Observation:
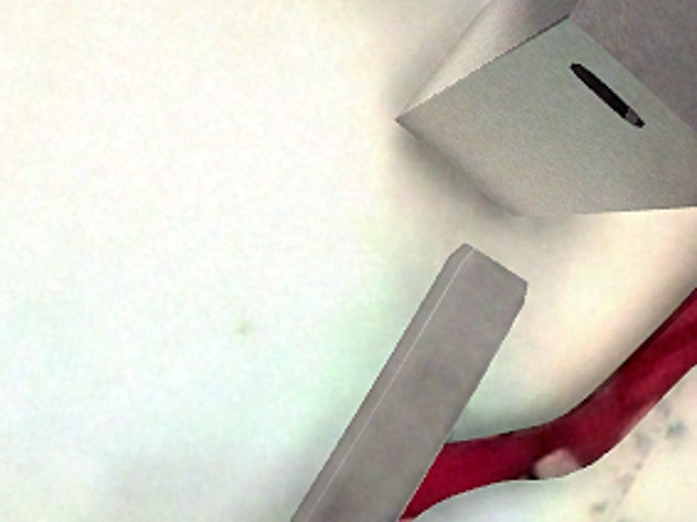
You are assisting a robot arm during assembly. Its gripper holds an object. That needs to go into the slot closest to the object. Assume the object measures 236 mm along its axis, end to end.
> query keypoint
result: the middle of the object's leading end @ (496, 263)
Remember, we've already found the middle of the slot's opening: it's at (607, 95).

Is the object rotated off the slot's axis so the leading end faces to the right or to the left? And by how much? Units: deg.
5° left
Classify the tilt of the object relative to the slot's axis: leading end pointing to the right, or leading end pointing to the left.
Left
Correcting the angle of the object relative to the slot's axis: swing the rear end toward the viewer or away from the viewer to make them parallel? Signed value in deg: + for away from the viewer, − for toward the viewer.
1
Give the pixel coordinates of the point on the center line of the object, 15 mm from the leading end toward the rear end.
(435, 369)
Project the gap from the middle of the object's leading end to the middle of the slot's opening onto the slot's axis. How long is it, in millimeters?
26.7 mm
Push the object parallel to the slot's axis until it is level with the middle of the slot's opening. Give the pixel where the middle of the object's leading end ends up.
(608, 98)
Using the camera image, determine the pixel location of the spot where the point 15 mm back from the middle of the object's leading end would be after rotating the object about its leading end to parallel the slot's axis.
(425, 363)
